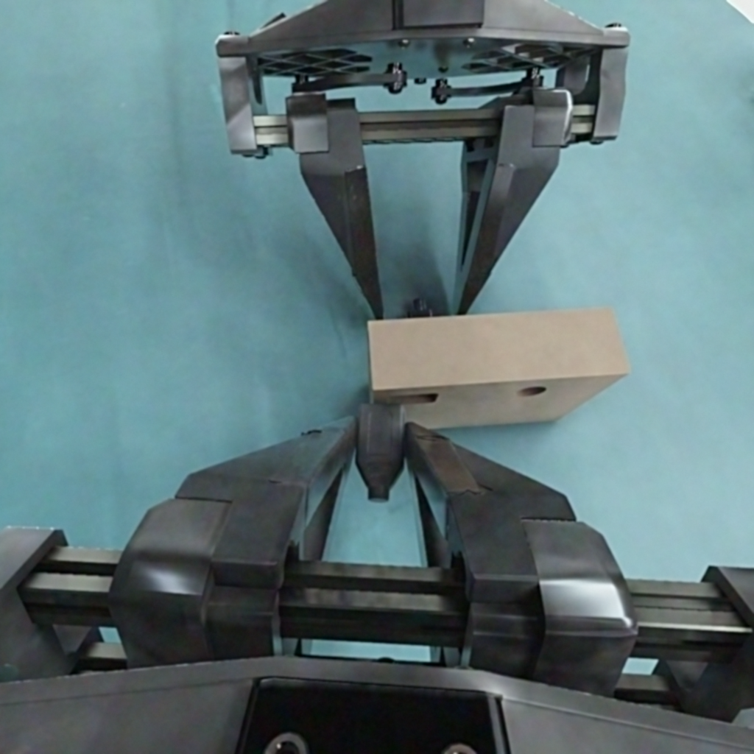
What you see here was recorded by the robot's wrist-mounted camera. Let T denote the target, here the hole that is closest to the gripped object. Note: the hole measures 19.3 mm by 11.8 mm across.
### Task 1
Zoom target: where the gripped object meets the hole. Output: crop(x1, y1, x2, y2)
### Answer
crop(300, 360, 470, 530)
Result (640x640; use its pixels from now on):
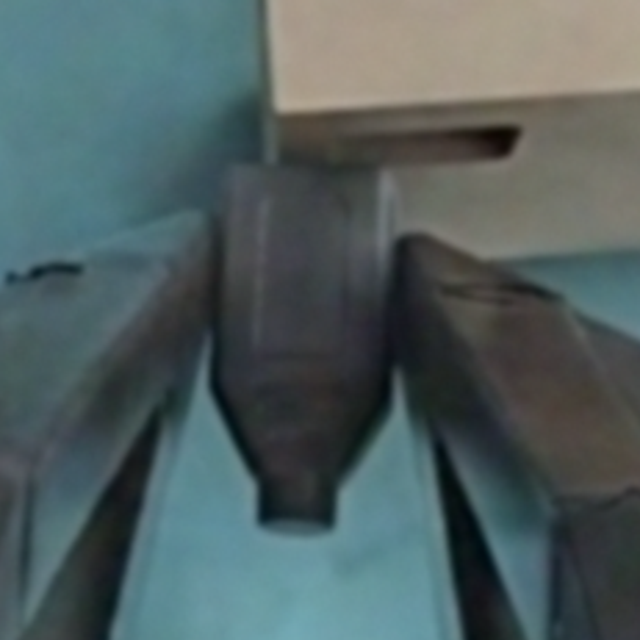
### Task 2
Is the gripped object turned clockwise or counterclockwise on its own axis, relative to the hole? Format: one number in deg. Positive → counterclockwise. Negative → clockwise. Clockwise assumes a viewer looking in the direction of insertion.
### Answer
+6
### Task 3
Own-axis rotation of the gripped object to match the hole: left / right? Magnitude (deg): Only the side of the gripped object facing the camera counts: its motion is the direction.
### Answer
right, 6°
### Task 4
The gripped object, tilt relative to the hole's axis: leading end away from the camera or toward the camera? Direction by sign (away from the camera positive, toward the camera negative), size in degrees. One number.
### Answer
+7
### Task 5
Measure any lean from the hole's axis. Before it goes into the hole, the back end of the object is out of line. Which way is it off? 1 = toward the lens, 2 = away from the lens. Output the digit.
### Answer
1
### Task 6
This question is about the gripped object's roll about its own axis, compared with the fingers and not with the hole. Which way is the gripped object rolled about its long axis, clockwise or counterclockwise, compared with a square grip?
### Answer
counterclockwise
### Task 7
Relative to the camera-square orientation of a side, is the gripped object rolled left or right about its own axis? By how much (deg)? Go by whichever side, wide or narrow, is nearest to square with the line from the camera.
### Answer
left, 6°
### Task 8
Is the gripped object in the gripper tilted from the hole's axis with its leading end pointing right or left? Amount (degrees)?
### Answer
right, 6°
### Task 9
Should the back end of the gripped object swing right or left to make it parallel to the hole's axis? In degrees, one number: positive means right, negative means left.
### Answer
+6
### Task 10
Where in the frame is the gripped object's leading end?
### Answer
(311, 179)
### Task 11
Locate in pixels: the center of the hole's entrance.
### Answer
(422, 148)
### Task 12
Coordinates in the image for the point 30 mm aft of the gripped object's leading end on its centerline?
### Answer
(298, 474)
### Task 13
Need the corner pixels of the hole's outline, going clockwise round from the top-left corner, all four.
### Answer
(328, 136), (526, 123), (509, 159), (324, 172)
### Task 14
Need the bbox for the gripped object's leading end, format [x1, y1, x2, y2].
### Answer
[221, 158, 399, 198]
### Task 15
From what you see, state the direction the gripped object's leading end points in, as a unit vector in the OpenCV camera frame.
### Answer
[0.05, -0.89, 0.46]
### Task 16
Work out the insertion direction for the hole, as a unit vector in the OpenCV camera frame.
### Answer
[-0.07, -0.93, 0.35]
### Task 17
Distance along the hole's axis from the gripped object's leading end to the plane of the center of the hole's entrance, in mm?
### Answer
1 mm
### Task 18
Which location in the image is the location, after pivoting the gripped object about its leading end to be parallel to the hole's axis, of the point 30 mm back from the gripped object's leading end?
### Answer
(336, 480)
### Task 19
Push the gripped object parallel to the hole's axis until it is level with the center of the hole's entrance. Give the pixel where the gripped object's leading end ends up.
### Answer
(311, 166)
